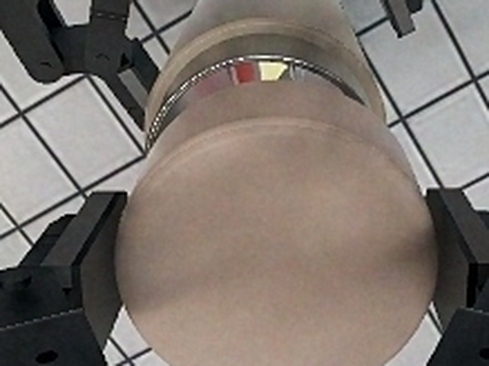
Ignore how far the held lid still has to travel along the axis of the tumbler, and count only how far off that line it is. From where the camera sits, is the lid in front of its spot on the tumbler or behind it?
behind
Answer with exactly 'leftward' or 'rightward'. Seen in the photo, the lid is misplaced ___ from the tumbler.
rightward
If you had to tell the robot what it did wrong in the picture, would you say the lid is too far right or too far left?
I'd say it's too far right.
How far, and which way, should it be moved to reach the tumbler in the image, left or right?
3 mm left
